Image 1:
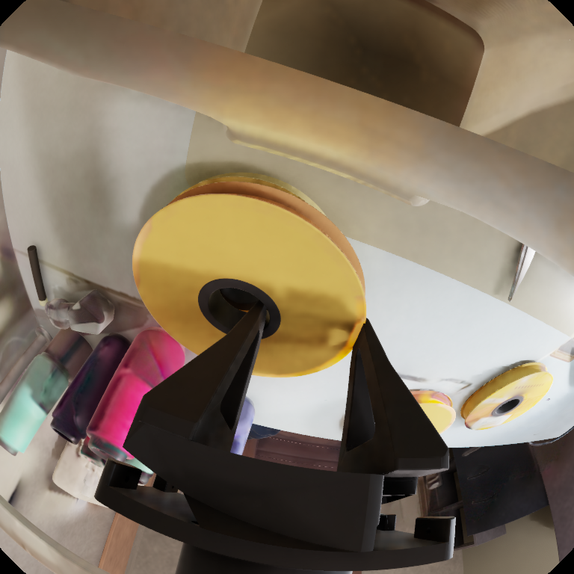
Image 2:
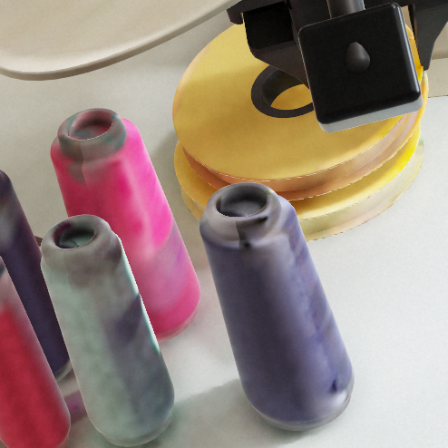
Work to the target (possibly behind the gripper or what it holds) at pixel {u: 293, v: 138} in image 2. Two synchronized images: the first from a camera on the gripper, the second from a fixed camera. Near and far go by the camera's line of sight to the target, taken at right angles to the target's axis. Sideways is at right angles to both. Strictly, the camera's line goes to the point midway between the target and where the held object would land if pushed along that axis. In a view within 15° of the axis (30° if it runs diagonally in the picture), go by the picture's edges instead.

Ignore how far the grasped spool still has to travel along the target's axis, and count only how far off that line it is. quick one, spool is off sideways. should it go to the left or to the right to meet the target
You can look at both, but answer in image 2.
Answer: to the left
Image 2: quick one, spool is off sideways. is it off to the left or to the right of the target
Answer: to the right
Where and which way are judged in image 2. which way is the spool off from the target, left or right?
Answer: right
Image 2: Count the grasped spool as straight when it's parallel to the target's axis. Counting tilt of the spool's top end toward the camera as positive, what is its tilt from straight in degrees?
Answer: 7°
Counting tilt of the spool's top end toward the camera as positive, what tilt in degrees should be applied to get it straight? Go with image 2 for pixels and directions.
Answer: -7°
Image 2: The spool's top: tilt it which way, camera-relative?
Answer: Away from the camera.
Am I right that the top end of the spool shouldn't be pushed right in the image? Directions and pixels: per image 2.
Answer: No
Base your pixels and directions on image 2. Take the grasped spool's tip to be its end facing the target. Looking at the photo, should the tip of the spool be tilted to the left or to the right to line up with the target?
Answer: To the left.
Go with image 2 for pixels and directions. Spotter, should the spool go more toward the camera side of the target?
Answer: Yes
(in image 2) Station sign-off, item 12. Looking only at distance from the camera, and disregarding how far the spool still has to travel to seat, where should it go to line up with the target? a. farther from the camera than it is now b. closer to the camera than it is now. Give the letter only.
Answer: b
